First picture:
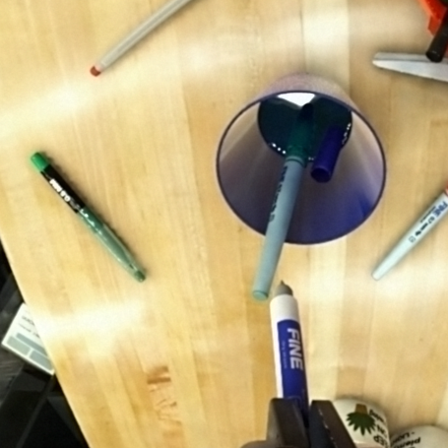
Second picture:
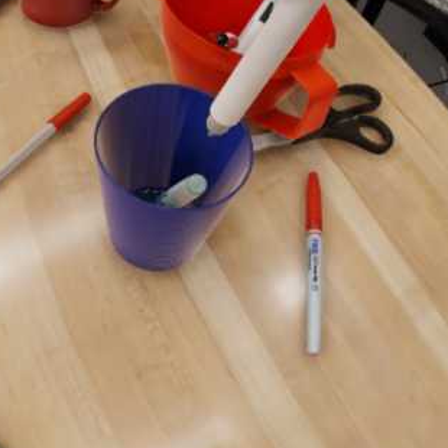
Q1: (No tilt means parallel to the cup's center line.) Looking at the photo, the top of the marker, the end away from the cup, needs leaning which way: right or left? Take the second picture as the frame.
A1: left

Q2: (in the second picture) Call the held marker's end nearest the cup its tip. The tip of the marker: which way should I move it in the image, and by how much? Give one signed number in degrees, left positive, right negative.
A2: -11°

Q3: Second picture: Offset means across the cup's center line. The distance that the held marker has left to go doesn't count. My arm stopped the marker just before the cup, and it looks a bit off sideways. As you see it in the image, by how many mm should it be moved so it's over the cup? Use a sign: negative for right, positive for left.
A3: +13.9 mm

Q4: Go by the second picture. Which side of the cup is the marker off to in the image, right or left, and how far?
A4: Right, 13.9 mm

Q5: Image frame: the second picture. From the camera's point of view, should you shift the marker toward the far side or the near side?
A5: The far side
